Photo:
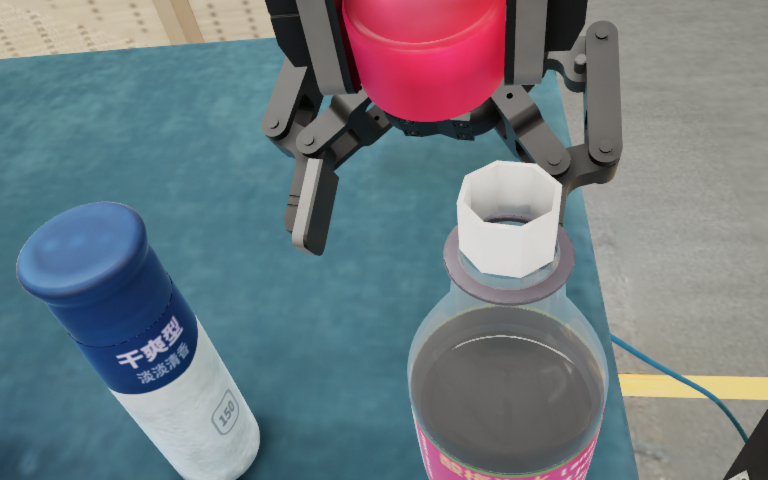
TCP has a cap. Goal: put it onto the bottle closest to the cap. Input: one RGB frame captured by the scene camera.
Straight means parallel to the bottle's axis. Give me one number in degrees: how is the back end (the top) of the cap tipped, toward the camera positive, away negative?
+17°
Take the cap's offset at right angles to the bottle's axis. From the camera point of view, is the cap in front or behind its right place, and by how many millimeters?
Behind, 4.2 mm
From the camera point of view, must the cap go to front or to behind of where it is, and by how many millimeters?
To front, 4.2 mm
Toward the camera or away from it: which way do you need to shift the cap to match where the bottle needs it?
Toward
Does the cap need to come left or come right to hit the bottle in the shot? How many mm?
Right, 15.7 mm
